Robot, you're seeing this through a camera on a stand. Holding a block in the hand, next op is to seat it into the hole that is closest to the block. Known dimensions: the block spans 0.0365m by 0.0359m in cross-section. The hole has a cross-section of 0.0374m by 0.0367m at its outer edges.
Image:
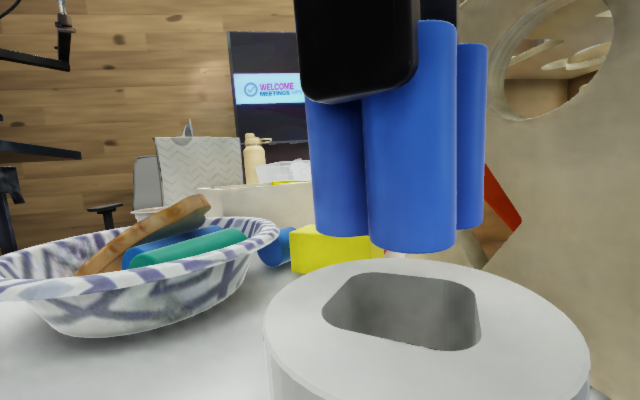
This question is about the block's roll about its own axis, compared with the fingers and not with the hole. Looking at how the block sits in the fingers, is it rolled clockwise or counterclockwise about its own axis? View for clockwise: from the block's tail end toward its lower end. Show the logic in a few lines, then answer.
Across its lower end, its midline runs from [345, 215] to [469, 235]
Square in the fingers, that would run from [338, 218] to [473, 231]
So it's rolled about 11° clockwise
Final answer: clockwise

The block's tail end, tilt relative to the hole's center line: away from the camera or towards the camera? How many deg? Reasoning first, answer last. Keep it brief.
If it were straight, the block would be seen about 79° from end-on
It's seen about 74° from end-on
Its tail end leans 79 - 74 = 5° towards the camera, so its lower end points away from the camera
Final answer: towards, 5 deg

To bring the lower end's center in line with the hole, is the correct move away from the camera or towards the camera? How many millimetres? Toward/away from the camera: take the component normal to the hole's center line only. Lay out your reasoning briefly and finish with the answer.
Lower end at [396, 223], hole at [399, 300]
Gap along the axis ≈ 21.1 mm
Pushed straight in, it lands at [399, 299]
Its miss has a component of 0.9 px away from the camera
Scale that way ≈ 1.7 px/mm
Offset = 0.9 / 1.7 = 0.5 mm
Final answer: towards, 0.5 mm

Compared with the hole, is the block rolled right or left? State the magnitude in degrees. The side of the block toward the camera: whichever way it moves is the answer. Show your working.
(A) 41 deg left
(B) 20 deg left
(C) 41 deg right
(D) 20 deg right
Across its lower end, its midline runs from [345, 215] to [469, 235]
Matched to the hole, that would run from [334, 221] to [474, 227]
So it's rolled about 20° left
Final answer: B

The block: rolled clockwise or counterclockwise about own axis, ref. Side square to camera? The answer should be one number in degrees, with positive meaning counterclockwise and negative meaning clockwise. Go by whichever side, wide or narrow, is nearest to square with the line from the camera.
-32
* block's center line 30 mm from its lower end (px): [392, 107]
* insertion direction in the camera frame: [0.07, 0.99, 0.10]
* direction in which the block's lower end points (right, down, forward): [0.08, 0.98, 0.18]
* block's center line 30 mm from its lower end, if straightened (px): [391, 109]
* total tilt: 5 deg
